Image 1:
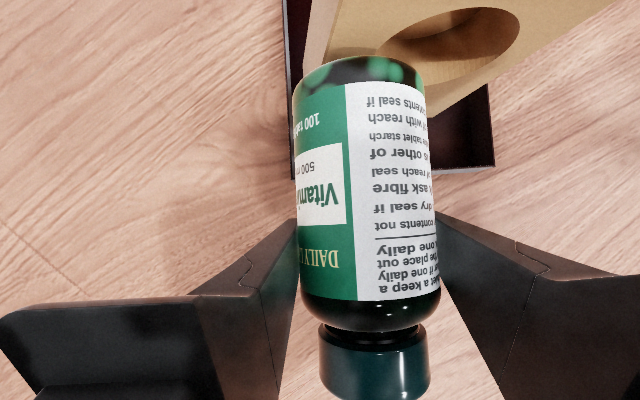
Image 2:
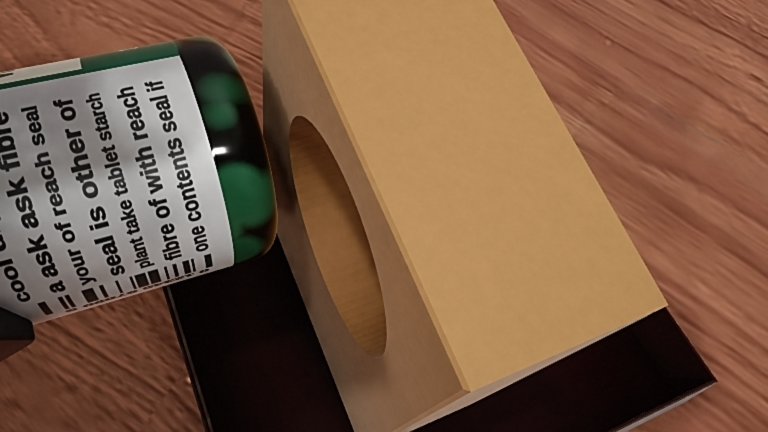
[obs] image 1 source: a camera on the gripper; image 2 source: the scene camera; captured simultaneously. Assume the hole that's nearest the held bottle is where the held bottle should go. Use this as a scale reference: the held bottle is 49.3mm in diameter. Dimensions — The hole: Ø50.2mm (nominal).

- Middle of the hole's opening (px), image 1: (437,56)
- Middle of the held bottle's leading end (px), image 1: (355,87)
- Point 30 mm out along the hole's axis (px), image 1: (444,136)
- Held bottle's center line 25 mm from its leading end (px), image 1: (359,150)
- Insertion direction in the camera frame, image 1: [-0.07, -1.00, 0.04]
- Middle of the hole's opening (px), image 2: (333,238)
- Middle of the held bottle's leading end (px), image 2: (249,145)
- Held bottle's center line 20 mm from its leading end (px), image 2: (157,167)
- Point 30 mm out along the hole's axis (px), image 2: (183,289)
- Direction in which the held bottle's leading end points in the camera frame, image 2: [0.91, -0.27, 0.32]
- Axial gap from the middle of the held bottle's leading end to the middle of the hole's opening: 7.4 mm
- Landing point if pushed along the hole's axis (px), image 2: (280,136)
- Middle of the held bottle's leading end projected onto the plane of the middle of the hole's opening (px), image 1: (353,68)
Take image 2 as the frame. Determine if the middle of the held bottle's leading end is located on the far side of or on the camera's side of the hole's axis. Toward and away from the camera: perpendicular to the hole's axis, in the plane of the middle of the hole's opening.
Far side
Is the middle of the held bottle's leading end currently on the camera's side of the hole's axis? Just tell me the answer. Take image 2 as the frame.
No
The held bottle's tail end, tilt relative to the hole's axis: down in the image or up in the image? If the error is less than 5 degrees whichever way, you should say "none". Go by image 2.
none
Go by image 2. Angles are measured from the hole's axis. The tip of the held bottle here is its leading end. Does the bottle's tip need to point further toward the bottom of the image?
No
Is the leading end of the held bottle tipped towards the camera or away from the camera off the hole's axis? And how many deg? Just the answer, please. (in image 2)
1.3 degrees away
